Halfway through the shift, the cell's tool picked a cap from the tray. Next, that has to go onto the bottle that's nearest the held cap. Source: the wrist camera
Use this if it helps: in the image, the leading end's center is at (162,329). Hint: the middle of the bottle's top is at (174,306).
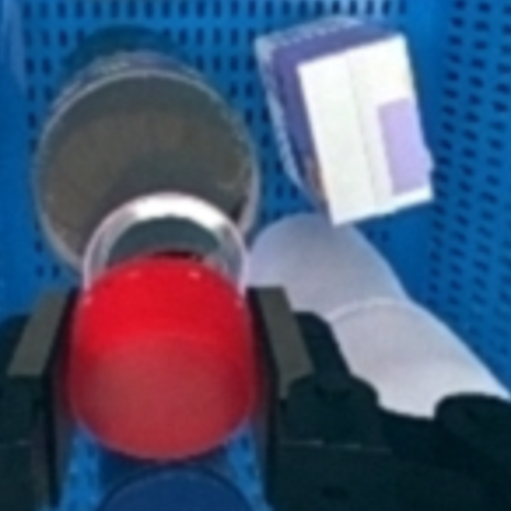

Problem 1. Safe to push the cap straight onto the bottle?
Not yet. Tilt the cap's tail end 7 degrees to the right and 14 degrees nearer to the camera, pivoting on its leading end. Move the cap 3 mm to the right. Then push it straight on.
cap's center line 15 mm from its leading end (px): (162,390)
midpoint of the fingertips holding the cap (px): (162,350)
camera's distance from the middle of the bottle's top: 16.0 cm
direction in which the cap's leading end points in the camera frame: [-0.01, -0.54, 0.84]
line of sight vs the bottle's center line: 24 degrees
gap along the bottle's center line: 9 mm
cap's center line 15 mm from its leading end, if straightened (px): (169,369)
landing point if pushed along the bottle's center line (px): (158,307)
